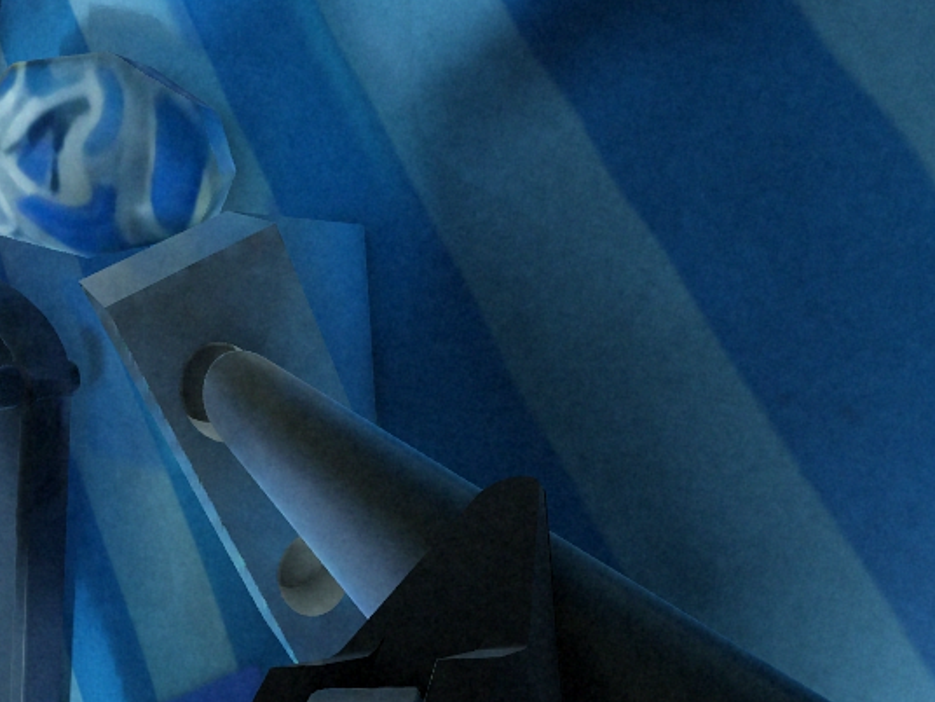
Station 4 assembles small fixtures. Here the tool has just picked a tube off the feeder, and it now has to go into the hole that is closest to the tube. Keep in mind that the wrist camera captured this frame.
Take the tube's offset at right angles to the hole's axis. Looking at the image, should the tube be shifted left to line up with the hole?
Yes

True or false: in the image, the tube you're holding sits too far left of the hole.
False

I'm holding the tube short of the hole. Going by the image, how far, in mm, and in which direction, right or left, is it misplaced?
1.8 mm, right

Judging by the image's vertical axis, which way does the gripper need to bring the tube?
Down

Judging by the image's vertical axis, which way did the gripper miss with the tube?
Up

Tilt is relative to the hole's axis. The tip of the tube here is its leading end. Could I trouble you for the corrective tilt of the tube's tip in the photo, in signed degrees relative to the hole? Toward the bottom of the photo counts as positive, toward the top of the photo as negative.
-7°

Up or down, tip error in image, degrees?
Down 7°

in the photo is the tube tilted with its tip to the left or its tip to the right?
right

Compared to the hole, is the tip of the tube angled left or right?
Right.

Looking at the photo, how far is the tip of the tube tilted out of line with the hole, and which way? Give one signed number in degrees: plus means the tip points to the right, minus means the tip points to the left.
7°
